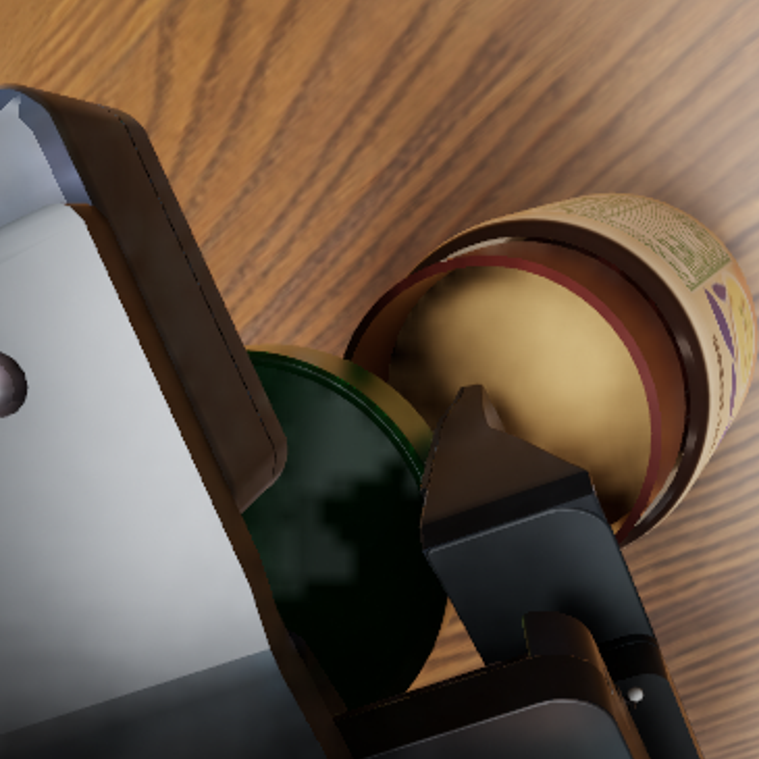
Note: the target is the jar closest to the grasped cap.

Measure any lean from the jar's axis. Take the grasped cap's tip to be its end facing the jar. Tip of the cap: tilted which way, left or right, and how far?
15° to the left
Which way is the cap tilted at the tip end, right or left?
Left
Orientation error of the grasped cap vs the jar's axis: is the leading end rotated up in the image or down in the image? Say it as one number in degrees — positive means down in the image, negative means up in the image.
+11
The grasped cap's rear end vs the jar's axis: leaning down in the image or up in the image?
Up
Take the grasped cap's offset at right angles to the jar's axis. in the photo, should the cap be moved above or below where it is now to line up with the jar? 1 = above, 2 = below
1
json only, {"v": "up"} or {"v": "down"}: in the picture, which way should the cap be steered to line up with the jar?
{"v": "up"}
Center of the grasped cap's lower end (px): x=273, y=539
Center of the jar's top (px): x=486, y=431
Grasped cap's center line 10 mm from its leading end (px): x=257, y=550
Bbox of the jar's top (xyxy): [334, 255, 660, 590]
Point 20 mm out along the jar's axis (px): x=442, y=463
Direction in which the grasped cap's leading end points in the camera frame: [0.22, -0.20, 0.95]
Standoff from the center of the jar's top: 24.7 mm
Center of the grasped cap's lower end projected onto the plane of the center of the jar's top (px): x=339, y=495
